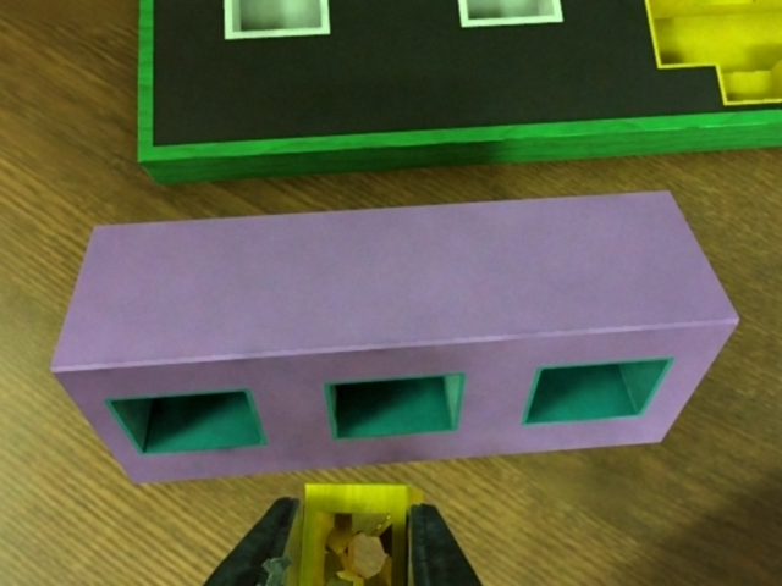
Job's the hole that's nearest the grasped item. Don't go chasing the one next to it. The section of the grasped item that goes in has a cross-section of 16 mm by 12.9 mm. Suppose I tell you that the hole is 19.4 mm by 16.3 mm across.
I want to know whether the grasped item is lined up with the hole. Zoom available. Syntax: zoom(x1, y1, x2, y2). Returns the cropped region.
zoom(220, 306, 500, 586)
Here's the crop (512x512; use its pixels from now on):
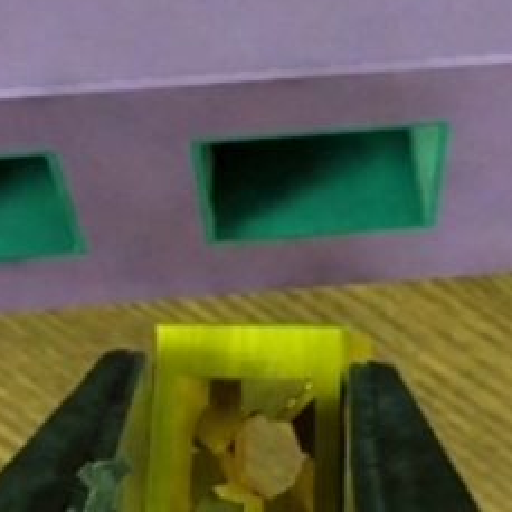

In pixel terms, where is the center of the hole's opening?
x=320, y=186

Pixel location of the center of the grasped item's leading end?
x=267, y=328

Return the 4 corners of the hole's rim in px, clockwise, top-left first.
x=199, y=143, x=440, y=125, x=427, y=224, x=214, y=241

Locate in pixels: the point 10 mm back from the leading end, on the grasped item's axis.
x=263, y=452

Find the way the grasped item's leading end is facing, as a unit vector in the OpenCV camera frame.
[0.03, -0.94, 0.34]

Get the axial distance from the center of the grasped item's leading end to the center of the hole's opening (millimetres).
8.3

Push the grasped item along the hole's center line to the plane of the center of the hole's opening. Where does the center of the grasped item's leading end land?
x=262, y=241

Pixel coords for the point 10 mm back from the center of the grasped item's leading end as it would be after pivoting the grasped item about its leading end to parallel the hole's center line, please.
x=274, y=445

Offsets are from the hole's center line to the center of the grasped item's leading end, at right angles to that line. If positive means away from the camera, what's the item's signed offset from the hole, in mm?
+8.8 mm

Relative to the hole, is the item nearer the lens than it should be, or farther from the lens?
Farther

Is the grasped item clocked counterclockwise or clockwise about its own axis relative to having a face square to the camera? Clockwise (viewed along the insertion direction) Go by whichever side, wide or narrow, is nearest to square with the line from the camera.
counterclockwise

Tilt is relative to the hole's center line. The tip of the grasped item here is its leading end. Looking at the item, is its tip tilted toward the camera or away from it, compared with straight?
toward

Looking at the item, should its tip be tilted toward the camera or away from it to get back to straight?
away

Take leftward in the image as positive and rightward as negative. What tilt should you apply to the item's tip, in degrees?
6°

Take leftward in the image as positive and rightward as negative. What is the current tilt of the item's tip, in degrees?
-6°

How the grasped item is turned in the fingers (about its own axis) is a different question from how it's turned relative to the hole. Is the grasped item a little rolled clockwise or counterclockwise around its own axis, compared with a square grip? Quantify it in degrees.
12 degrees counterclockwise

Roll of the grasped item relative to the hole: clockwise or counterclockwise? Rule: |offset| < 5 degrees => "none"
counterclockwise

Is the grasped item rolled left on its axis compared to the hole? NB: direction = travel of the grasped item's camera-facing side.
yes
